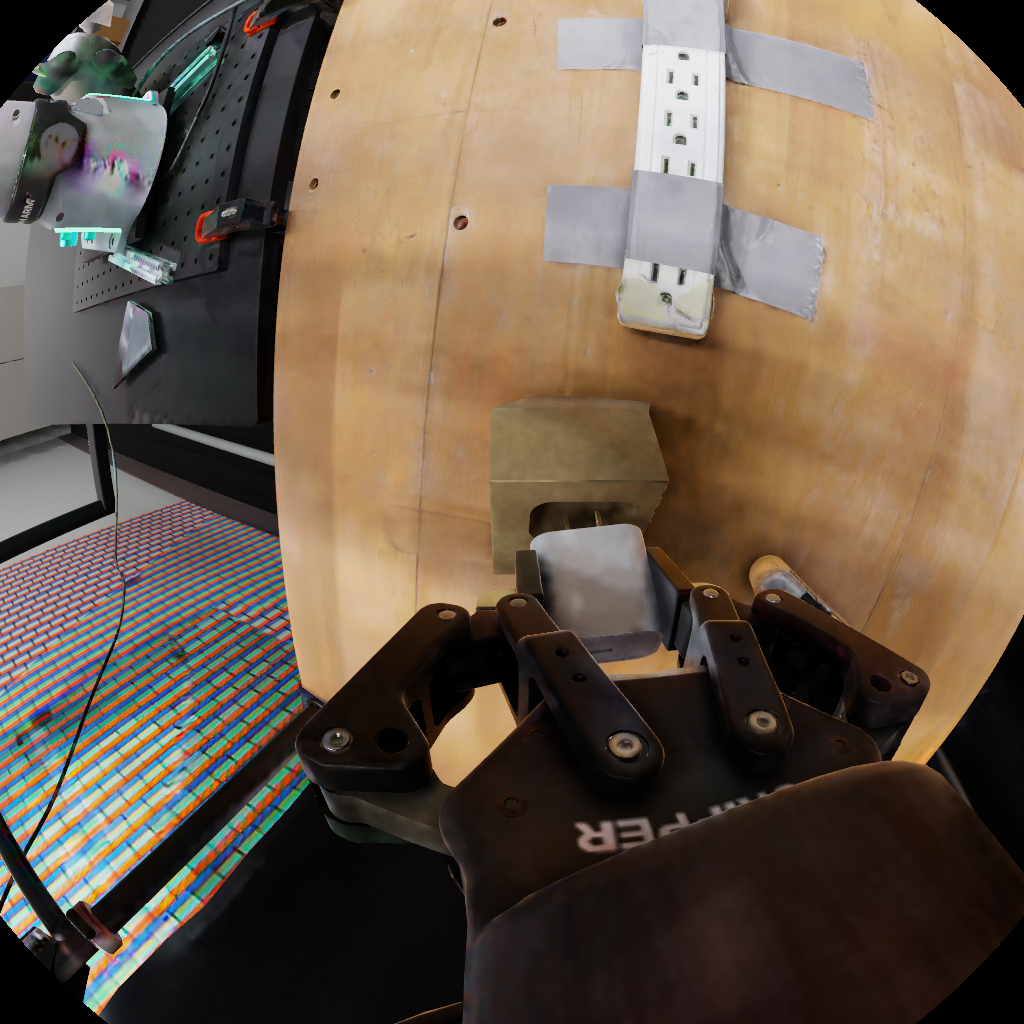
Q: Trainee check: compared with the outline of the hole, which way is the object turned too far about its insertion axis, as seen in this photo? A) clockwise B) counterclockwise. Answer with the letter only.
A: B
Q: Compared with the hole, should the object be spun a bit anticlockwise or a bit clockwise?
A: clockwise
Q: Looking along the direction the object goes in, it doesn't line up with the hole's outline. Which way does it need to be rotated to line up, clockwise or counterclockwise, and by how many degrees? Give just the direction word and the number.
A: clockwise 9
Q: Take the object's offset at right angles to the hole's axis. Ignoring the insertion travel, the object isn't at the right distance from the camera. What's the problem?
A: It's too close to the camera.
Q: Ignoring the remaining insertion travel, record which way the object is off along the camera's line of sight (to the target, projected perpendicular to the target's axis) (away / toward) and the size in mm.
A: Toward, 6 mm
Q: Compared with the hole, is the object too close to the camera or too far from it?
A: Too close
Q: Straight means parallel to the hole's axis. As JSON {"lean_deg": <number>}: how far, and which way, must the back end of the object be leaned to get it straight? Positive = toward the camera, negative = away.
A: {"lean_deg": -3}
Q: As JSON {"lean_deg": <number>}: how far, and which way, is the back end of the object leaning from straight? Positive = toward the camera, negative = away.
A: {"lean_deg": 3}
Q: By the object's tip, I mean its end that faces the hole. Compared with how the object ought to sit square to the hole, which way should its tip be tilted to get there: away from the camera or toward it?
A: Toward it
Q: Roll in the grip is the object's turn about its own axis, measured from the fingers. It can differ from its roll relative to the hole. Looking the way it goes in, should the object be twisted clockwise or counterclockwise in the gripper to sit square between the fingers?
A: It should be twisted clockwise in the gripper.
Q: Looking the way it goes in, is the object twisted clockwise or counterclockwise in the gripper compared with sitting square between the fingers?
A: It's twisted counterclockwise in the gripper.
